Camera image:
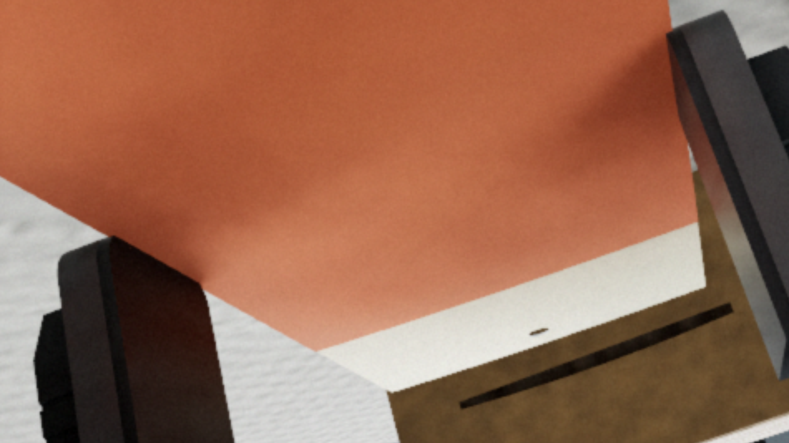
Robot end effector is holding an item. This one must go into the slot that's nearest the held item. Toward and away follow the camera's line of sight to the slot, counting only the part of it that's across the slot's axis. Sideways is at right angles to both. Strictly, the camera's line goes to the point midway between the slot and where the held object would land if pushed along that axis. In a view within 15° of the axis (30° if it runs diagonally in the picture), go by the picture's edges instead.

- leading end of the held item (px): (546, 340)
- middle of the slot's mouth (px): (592, 360)
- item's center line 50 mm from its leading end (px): (485, 265)
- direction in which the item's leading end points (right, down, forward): [0.21, 0.29, 0.93]
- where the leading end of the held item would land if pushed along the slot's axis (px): (591, 361)
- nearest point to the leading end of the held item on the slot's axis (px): (546, 339)
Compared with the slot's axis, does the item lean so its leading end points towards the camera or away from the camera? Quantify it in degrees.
away, 3°
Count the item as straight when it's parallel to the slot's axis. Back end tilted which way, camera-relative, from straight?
Toward the camera.
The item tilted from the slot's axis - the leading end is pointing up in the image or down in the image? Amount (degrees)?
down, 8°
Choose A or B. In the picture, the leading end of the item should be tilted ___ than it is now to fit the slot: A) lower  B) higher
B
